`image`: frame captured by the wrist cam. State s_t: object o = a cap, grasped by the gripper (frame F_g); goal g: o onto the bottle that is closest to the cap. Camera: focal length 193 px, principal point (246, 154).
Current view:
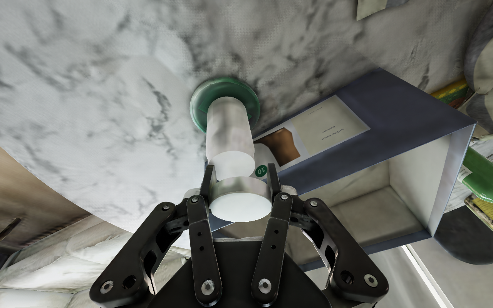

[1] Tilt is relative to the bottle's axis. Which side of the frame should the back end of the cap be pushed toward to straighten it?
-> Right
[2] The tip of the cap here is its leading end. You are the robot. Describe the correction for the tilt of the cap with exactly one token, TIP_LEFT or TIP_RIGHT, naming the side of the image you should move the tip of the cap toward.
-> TIP_LEFT
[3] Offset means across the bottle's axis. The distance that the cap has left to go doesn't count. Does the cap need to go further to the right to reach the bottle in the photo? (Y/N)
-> N
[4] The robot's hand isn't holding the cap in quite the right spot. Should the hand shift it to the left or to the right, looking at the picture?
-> It should shift it to the left.
